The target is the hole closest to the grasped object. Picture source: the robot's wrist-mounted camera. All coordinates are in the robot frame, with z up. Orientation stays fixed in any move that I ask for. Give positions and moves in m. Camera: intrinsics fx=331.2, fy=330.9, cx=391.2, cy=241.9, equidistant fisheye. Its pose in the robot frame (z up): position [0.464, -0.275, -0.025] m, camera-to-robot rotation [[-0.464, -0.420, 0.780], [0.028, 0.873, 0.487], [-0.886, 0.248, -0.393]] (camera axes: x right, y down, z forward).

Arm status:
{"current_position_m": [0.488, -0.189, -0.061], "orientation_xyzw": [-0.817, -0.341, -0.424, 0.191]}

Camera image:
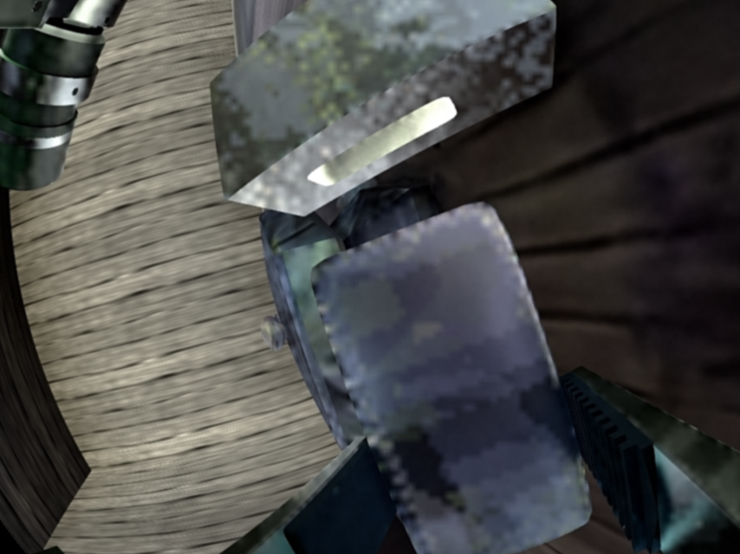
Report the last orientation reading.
[-0.817, -0.341, -0.424, 0.191]
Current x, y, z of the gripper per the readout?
[0.488, -0.189, -0.061]
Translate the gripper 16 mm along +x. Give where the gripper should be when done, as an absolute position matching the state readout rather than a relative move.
[0.504, -0.189, -0.061]
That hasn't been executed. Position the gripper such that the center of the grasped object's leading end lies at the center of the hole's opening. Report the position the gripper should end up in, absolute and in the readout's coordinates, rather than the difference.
[0.523, -0.205, -0.074]
